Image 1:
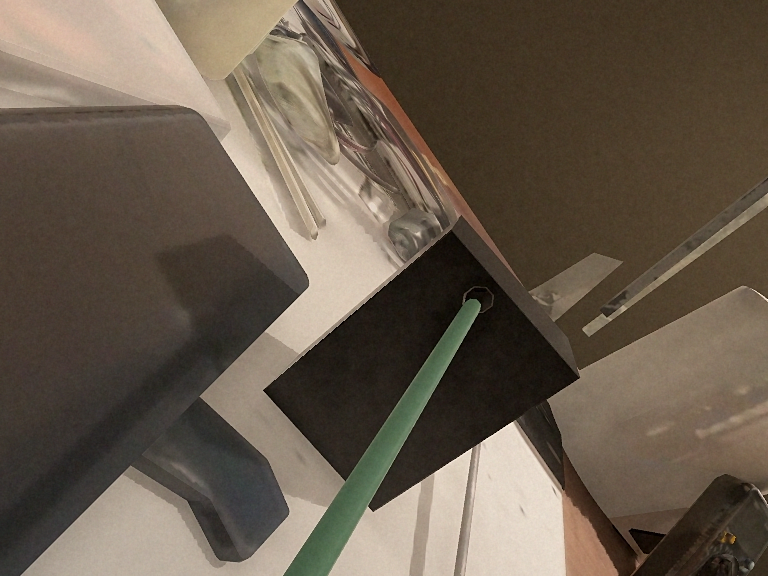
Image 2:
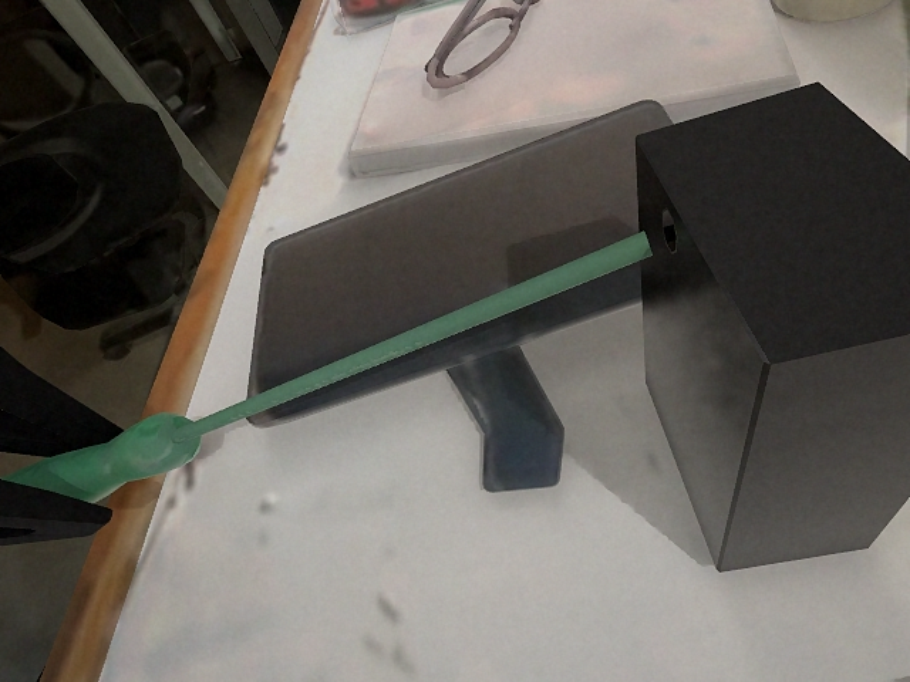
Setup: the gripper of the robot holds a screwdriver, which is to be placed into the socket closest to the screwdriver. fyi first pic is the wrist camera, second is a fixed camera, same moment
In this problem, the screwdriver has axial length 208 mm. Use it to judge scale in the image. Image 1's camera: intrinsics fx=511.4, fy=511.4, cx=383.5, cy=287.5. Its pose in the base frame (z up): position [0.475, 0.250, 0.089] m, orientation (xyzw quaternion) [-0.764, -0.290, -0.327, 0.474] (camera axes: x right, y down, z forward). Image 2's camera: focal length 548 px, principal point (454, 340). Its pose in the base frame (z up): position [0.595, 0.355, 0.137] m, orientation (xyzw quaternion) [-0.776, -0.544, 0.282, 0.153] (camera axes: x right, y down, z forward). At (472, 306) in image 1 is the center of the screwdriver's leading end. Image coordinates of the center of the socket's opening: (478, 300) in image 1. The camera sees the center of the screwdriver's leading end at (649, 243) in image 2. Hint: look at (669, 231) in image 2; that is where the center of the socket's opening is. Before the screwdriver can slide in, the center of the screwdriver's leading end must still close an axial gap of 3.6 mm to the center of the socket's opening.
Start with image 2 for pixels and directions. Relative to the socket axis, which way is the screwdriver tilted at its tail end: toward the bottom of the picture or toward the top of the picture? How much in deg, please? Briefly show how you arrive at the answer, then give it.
Leading end at (649, 243)
50 mm back along its center line: (419, 336)
If it were straight, that would be at (397, 309)
The difference has a component of 33.0 px toward the bottom of the picture
At about 4.79 px/mm, that's 33.0 / 4.79 = 6.9 mm
Its tail end leans asin(6.9 / 50) = 8° that way, so its leading end points toward the top of the picture
So: Down, 8 deg
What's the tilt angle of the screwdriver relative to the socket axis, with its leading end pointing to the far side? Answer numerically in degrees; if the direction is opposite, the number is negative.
-9
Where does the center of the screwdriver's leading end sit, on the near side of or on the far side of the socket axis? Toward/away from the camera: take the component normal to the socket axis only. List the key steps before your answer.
Image 2: leading end at (649, 243), socket at (669, 231)
Image 1: leading end at (472, 306), socket at (478, 300)
Let g be the gap along the axis, d the offset away from image 2's camera, and s the offset downward in image 2
s ≈ 1.0 mm
In image 2 it looks 3.8 mm out along the axis: 0.97 g + 0.24 d = 3.8
In image 1 it looks -1.3 mm across the axis (right is positive): -1.0 d + 0.07 s = -1.3
Solving: g = 3.6 mm, d = 1.4 mm
So: Far side
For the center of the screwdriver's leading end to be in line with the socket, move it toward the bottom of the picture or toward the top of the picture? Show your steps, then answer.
Leading end at (649, 243), socket at (669, 231)
Gap along the axis ≈ 3.6 mm
Pushed straight in, it lands at (668, 238)
Its miss has a component of 5.7 px toward the bottom of the picture
Scale that way ≈ 5.45 px/mm
Offset = 5.7 / 5.45 = 1.0 mm
So: Up
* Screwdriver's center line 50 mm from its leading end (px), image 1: (414, 400)
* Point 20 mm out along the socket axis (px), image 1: (473, 321)
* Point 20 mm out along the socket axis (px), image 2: (561, 260)
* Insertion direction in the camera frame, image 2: [0.96, -0.24, -0.16]
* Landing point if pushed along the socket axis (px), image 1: (473, 302)
